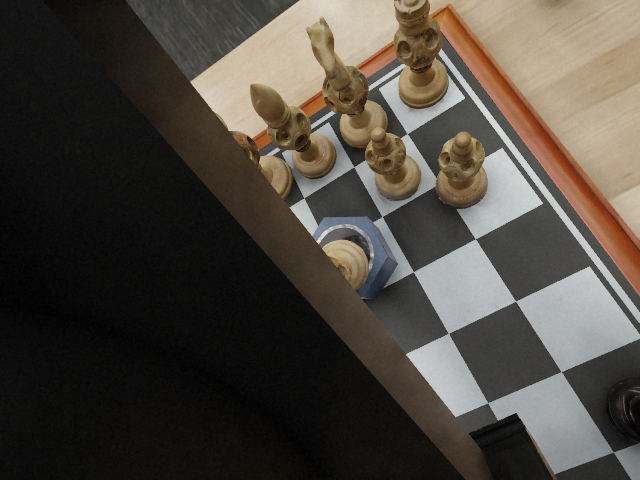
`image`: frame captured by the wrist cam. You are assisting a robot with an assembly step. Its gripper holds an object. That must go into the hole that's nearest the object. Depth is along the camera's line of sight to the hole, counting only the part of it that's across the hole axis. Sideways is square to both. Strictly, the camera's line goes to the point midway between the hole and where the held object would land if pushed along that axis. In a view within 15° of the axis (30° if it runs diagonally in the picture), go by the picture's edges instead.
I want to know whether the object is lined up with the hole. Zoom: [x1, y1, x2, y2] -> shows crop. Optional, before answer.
[270, 170, 430, 330]
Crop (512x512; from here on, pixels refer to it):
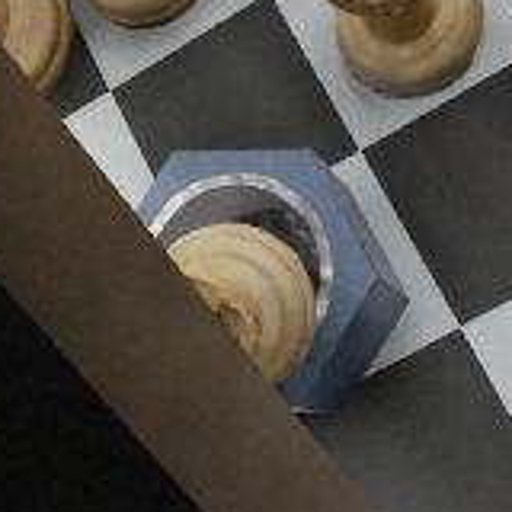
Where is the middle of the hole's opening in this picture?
[232, 273]
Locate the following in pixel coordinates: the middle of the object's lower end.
[231, 309]
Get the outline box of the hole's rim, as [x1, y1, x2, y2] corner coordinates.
[148, 184, 320, 364]
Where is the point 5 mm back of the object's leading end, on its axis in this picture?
[226, 314]
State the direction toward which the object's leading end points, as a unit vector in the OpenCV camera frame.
[0.23, -0.07, 0.97]
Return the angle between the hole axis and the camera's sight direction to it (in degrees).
18.6
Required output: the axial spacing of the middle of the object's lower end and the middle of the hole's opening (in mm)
5
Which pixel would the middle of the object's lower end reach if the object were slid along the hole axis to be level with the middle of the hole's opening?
[240, 313]
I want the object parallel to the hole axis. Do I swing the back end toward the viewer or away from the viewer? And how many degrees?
12.1° away
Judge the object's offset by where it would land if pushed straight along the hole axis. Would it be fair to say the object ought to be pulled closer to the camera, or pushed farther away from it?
pushed
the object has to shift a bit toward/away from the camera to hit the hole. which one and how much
away, 4 mm
